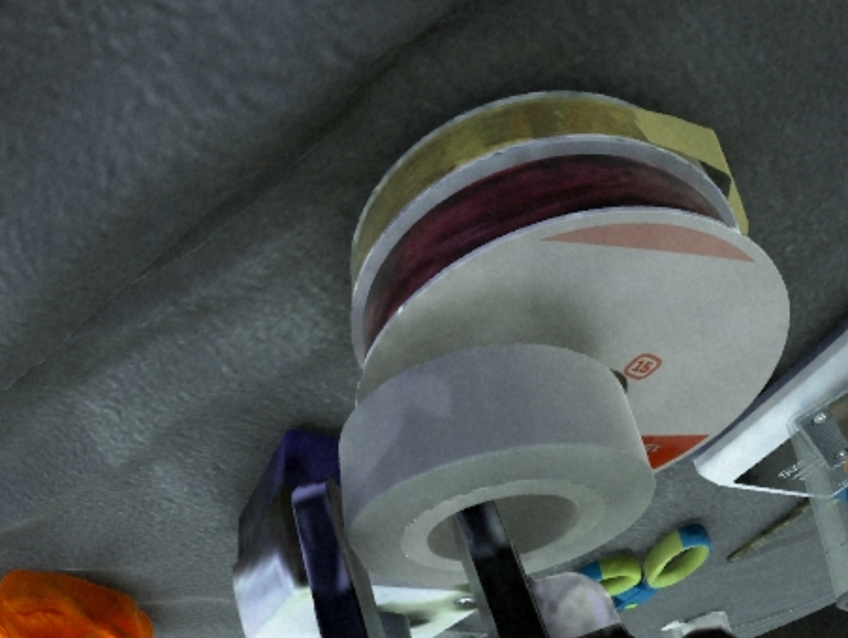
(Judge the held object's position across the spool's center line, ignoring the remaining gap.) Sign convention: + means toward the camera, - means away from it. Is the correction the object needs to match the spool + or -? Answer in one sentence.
The correction is -.

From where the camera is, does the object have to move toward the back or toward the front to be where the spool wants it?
back

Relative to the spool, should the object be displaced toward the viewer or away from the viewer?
Away from the viewer

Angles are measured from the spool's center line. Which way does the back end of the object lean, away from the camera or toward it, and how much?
Away from the camera, 1.5 degrees.

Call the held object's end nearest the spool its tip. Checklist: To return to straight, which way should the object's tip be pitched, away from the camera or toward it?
The tip should be pitched 1.5° away from the camera.

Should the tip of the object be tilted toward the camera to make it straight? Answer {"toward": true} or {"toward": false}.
{"toward": false}

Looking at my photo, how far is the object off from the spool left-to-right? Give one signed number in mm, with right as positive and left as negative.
-22 mm

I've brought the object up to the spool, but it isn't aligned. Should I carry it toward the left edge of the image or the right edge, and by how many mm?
The right edge, 22 mm
